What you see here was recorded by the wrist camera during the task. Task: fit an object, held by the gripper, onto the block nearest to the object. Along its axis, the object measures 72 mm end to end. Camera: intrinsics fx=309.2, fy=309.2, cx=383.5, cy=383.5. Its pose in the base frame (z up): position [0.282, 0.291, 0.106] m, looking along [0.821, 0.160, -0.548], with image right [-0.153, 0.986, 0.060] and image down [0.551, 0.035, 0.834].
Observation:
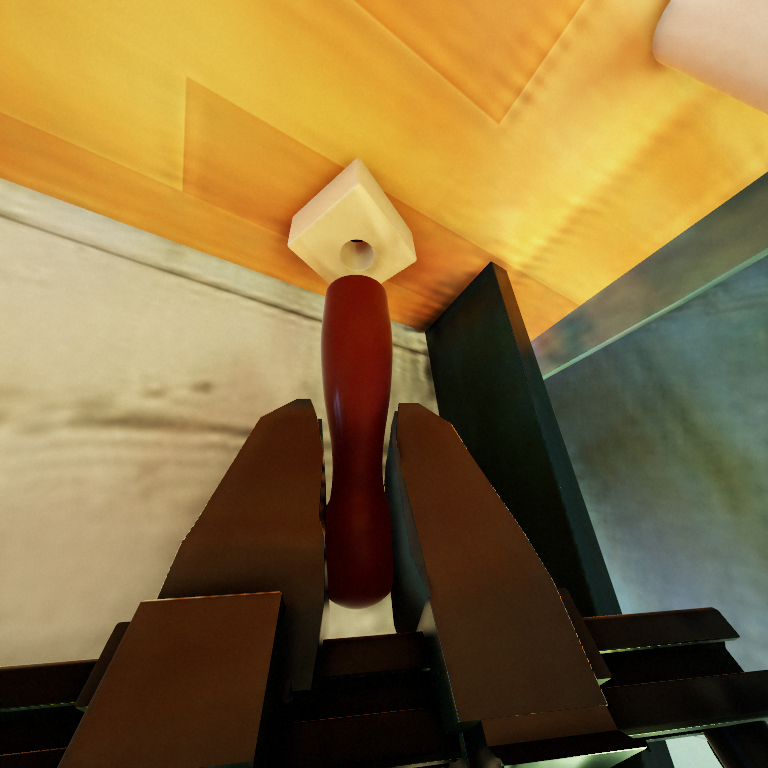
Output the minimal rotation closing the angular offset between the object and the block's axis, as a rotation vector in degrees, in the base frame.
[0, -8, 0]
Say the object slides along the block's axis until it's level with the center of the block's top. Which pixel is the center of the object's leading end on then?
[355, 252]
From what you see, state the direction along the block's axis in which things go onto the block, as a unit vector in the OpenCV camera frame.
[-0.06, -0.83, 0.55]
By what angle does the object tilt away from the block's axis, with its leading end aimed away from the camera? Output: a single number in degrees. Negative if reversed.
-7.7
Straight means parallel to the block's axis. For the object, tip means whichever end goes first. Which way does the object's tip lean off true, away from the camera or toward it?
Toward
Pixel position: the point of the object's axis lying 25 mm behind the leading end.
[357, 375]
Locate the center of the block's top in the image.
[354, 253]
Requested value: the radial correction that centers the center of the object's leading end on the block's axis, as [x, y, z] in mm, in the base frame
[0.5, -0.4, 0.0]
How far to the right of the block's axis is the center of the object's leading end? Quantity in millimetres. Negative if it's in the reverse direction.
+0.5
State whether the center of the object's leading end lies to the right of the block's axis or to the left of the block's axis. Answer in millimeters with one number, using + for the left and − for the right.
-0.5
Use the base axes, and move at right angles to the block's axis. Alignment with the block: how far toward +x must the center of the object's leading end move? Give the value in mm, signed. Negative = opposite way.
+0.5
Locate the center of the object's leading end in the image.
[356, 296]
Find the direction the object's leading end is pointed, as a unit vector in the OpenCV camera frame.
[-0.04, -0.90, 0.43]
